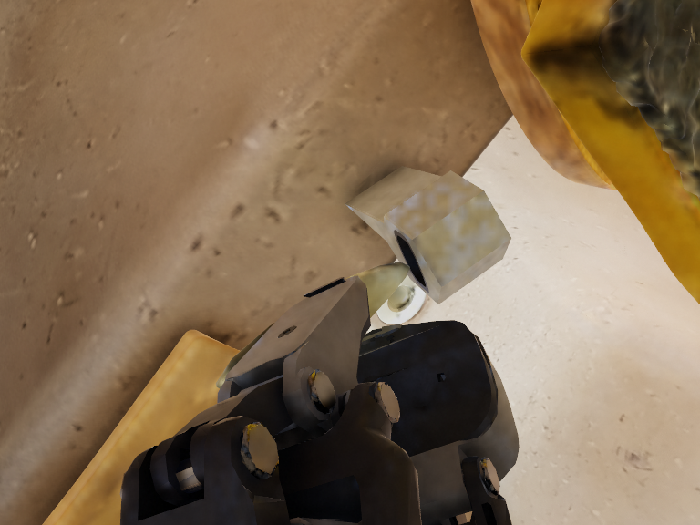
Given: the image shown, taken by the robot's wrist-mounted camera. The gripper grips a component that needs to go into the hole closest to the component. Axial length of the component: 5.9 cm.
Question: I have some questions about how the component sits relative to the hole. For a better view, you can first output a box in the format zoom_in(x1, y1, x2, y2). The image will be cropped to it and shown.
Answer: zoom_in(340, 210, 450, 320)
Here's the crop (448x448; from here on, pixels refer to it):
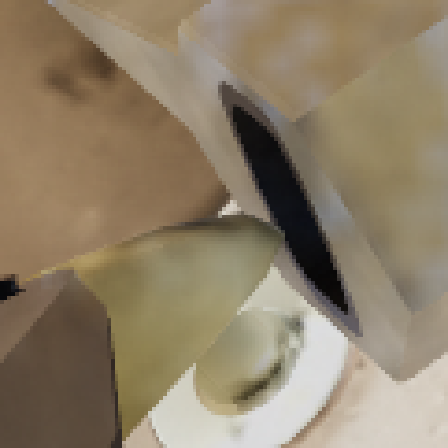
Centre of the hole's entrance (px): (289, 208)
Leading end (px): (278, 224)
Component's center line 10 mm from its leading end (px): (155, 307)
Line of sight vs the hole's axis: 76 degrees
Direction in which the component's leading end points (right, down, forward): [0.82, -0.55, 0.15]
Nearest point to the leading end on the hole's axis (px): (268, 223)
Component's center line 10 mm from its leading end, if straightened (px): (156, 308)
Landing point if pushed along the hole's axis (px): (299, 209)
